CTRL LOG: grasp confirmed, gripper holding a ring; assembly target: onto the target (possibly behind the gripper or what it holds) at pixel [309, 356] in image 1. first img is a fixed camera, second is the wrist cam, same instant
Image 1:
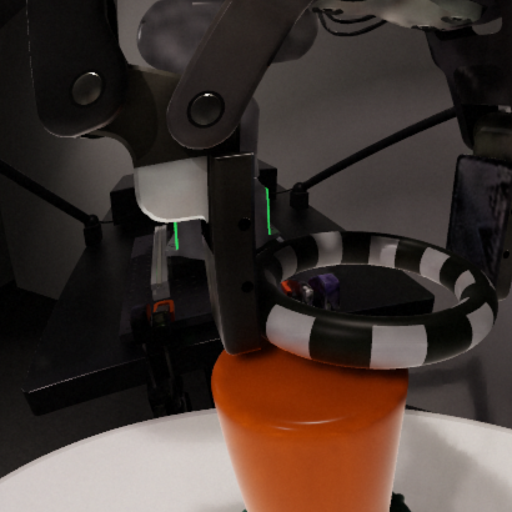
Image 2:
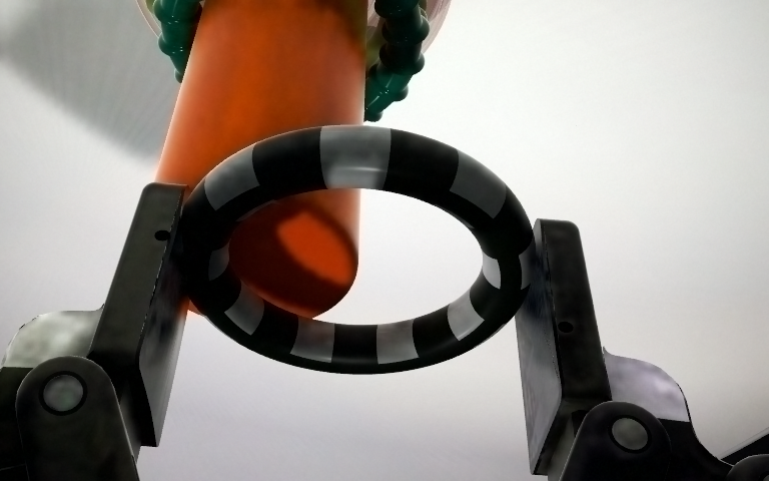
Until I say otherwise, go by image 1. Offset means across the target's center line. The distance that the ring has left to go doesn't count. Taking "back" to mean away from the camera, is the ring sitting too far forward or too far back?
too far back
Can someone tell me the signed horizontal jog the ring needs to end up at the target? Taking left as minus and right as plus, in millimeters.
-12.2 mm
